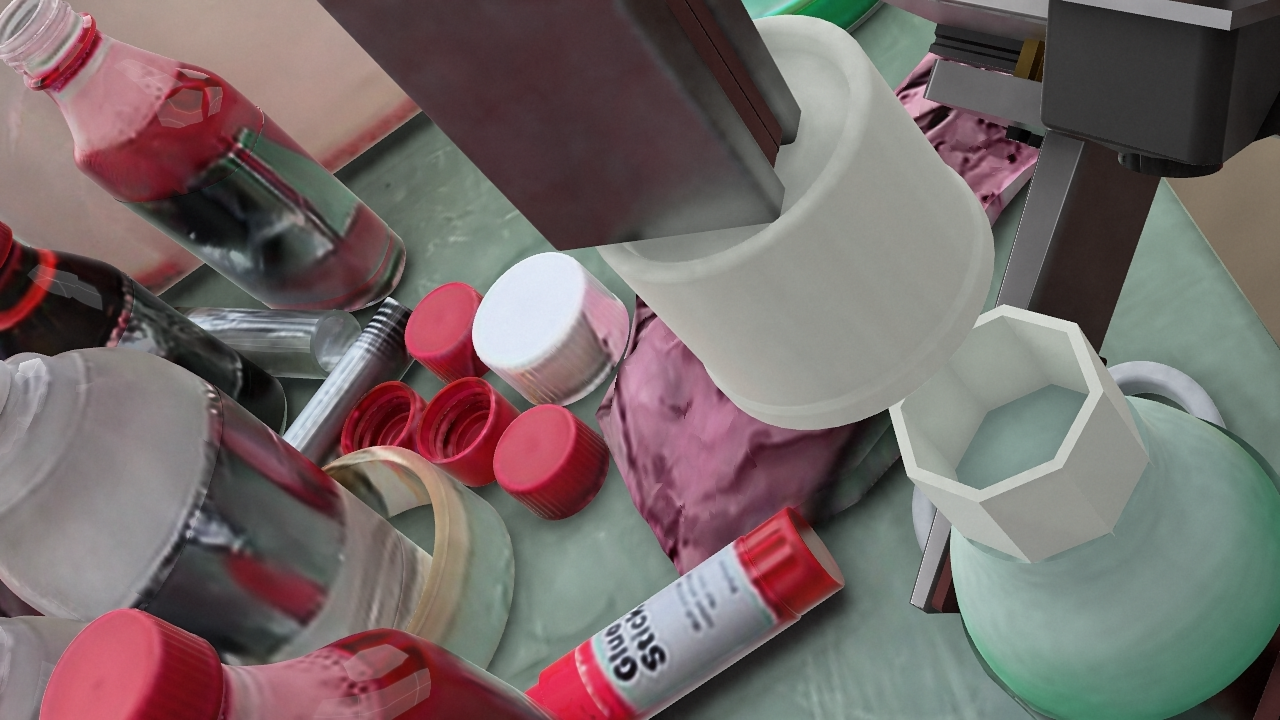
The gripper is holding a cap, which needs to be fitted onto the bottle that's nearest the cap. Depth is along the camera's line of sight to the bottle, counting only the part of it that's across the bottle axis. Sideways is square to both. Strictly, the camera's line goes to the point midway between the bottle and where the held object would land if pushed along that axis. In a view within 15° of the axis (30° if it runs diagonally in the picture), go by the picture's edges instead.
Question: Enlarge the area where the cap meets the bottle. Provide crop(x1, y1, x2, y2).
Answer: crop(460, 70, 1110, 720)
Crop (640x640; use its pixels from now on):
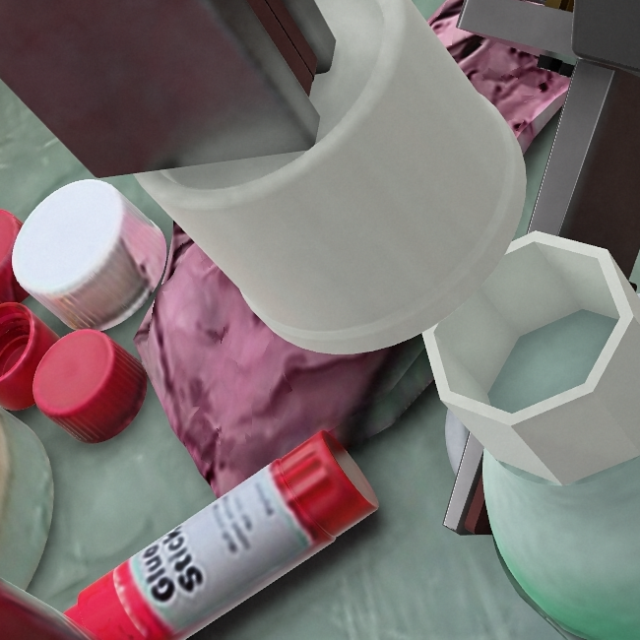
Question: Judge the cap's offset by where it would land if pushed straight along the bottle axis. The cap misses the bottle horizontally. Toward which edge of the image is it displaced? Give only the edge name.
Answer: left
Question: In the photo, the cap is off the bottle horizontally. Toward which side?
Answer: The left side
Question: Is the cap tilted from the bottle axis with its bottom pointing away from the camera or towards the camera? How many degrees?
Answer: 1° towards
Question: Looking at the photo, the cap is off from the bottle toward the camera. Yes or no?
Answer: Yes
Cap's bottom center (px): [384, 225]
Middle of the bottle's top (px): [522, 325]
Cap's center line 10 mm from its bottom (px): [338, 169]
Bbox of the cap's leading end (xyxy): [251, 99, 530, 360]
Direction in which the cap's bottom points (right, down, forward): [0.54, 0.51, 0.67]
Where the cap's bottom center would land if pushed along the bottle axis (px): [505, 369]
